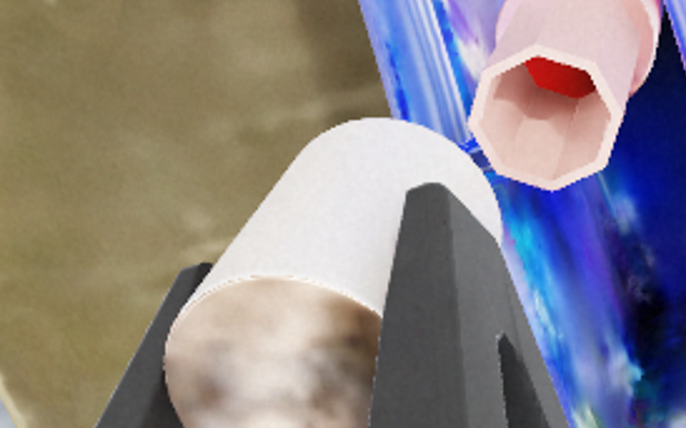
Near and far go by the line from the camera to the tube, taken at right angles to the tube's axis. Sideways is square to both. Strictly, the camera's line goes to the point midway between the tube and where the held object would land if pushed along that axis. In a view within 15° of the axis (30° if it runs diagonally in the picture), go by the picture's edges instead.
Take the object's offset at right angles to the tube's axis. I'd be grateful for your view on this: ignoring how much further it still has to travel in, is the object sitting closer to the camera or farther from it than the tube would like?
farther
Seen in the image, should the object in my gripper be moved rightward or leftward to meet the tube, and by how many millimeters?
Rightward, 11.6 mm
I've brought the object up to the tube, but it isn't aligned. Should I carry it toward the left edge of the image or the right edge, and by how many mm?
The right edge, 11.6 mm
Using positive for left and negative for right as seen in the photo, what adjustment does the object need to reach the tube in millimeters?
-11.6 mm
